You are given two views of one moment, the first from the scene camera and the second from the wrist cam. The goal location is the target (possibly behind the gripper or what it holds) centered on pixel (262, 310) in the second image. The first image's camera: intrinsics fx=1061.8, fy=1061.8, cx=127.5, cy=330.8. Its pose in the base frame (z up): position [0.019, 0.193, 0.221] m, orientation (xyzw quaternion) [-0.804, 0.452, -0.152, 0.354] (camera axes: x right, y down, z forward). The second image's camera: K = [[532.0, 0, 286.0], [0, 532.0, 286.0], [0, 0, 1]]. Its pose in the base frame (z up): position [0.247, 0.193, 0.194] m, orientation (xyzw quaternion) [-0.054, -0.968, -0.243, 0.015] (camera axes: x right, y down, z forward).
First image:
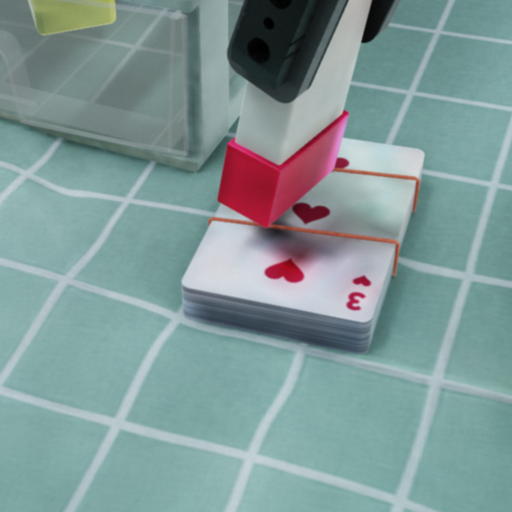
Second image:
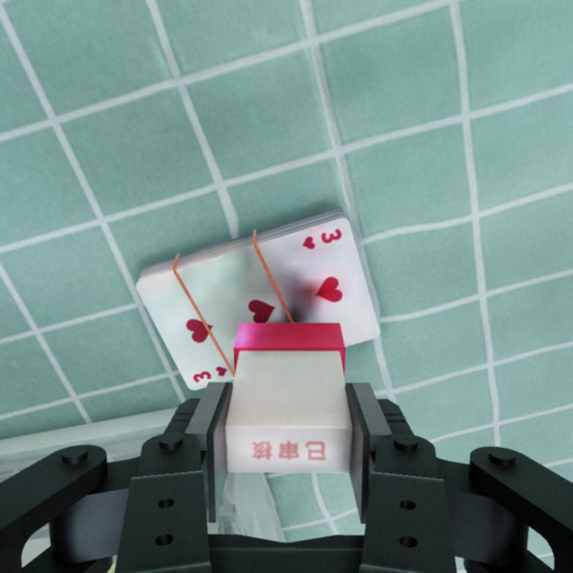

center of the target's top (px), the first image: (309, 213)
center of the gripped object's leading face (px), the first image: (276, 185)
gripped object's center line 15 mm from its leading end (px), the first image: (285, 144)
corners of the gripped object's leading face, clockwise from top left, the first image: (215, 201), (286, 144), (334, 169), (266, 229)
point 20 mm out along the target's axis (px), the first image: (312, 160)
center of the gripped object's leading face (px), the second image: (289, 343)
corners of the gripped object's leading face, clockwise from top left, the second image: (239, 322), (340, 322), (338, 364), (240, 364)
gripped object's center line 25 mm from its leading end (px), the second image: (289, 376)
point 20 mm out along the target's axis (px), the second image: (263, 339)
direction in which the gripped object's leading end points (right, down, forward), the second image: [0.01, -0.34, 0.94]
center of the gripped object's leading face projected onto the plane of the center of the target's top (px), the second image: (287, 323)
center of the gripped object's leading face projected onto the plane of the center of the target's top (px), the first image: (275, 224)
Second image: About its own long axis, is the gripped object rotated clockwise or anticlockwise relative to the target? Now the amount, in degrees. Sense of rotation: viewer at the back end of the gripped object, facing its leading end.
18° clockwise
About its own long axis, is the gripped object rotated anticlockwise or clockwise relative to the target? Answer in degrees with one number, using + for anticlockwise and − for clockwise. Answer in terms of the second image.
-18
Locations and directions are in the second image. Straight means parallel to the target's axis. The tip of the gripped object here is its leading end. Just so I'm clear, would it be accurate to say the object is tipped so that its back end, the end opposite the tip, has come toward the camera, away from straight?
Yes
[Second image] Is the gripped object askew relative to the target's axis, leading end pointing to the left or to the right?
right
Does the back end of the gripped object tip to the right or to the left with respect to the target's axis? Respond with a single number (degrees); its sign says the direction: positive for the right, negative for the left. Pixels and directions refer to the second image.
-3
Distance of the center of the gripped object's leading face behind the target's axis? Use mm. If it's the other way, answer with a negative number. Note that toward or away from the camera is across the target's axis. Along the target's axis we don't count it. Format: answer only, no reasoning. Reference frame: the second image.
+6.5
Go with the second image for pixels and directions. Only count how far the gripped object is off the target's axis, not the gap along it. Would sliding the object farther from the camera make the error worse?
Yes
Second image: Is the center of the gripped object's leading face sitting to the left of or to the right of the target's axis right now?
right
